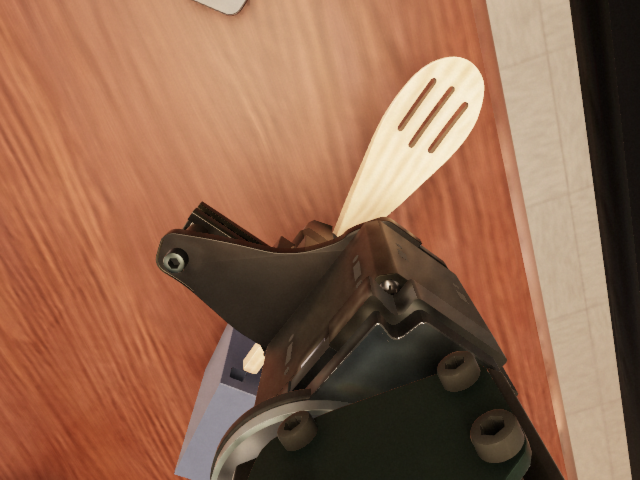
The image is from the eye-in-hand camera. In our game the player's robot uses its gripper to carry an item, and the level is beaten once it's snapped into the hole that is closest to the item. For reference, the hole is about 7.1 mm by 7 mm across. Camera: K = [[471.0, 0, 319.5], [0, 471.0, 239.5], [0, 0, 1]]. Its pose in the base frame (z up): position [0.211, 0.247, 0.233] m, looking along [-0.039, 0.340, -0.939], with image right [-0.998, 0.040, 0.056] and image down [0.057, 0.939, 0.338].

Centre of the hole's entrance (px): [238, 374]
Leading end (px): [249, 368]
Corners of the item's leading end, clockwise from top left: [242, 360], [255, 366], [255, 375], [242, 370]
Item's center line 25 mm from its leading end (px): [280, 325]
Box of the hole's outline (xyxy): [229, 366, 247, 383]
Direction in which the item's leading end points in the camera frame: [-0.55, 0.78, 0.30]
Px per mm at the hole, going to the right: 2.4
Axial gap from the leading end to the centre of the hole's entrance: 3.1 mm
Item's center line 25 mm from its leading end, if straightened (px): [273, 320]
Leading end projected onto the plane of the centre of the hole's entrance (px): [246, 373]

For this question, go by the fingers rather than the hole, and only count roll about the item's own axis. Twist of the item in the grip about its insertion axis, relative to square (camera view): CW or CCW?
CCW

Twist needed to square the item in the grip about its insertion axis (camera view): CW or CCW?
CW

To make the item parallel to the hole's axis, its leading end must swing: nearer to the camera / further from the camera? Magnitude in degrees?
1.2 degrees nearer

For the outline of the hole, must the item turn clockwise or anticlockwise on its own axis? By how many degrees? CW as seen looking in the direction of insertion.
7.6 degrees clockwise

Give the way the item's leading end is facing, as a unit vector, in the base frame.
[0.58, 0.81, -0.04]

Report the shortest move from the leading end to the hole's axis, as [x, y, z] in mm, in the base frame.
[2.8, -1.5, 2.5]

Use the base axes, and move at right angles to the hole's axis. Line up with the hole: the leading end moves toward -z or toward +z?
+z

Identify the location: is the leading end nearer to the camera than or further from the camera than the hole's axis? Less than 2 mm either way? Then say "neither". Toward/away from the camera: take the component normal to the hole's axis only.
Further

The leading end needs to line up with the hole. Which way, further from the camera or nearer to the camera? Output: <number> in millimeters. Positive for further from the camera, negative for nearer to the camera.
-3.0

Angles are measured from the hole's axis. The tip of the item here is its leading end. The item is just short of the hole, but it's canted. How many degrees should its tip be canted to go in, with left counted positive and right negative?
-7.2°

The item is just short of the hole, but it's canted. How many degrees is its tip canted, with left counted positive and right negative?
+7.2°

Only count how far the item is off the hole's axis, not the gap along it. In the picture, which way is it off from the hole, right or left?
right

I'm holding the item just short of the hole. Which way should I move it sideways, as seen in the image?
Left.
